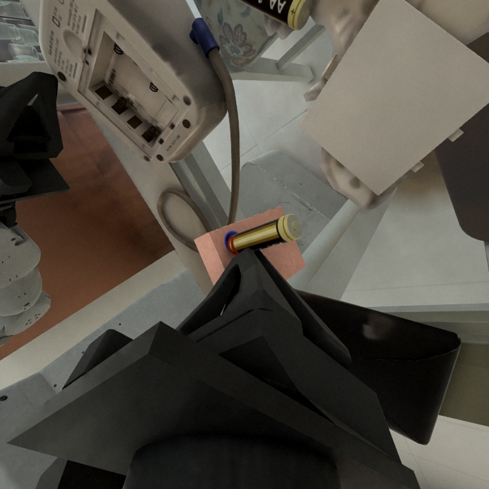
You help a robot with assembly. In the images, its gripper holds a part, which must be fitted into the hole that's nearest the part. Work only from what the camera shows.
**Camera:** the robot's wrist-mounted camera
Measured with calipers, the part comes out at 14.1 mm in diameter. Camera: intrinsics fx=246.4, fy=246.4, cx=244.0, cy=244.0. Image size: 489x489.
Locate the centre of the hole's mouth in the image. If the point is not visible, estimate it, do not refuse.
(234, 242)
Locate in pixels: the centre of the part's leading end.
(235, 245)
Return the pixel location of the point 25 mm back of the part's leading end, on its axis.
(262, 236)
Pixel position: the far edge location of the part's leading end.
(242, 242)
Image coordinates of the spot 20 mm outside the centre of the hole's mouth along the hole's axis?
(253, 234)
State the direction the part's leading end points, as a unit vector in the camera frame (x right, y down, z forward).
[-0.67, 0.22, 0.71]
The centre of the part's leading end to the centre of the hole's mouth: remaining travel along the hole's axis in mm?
3.2 mm
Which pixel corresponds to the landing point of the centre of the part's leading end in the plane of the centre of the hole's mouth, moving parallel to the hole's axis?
(232, 246)
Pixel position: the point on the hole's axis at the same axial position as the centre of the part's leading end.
(237, 241)
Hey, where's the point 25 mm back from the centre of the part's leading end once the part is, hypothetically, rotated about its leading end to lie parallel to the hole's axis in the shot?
(260, 235)
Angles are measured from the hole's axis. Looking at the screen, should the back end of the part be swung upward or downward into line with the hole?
upward
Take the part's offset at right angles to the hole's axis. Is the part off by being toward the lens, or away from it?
Toward the lens, 3.2 mm.
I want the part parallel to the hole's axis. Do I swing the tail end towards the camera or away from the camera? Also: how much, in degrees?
2° towards
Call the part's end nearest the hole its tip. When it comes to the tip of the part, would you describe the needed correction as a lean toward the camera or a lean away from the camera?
Away
